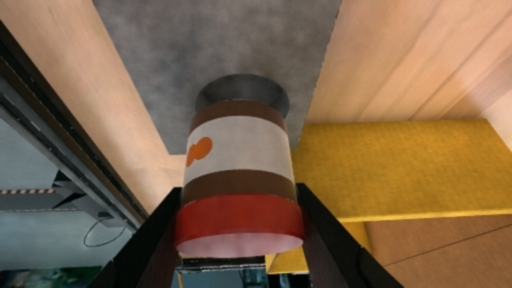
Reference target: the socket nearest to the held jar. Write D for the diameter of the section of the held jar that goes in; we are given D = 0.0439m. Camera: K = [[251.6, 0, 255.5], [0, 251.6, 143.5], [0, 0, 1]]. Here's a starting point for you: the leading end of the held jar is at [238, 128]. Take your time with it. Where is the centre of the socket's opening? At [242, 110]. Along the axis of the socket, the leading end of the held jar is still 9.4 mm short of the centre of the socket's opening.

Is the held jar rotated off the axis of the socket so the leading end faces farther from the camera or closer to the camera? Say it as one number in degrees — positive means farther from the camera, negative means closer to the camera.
-1.3

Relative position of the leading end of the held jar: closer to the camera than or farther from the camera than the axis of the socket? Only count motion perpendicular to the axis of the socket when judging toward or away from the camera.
Farther

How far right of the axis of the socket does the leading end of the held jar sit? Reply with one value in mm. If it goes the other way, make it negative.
-2.4

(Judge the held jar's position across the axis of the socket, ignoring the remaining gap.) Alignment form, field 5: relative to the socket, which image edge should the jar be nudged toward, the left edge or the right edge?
Right edge

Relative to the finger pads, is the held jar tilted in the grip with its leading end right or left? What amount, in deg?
0.3° left

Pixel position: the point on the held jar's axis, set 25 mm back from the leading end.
[239, 178]

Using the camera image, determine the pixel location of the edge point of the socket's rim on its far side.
[243, 137]

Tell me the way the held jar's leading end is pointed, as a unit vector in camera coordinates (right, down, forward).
[-0.05, -0.85, 0.53]

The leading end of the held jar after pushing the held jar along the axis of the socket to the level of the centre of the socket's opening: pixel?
[238, 113]

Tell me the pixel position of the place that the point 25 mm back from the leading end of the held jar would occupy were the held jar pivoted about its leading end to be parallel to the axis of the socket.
[239, 177]

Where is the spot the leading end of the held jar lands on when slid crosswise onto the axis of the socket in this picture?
[243, 125]

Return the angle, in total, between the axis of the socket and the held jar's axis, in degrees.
1.3
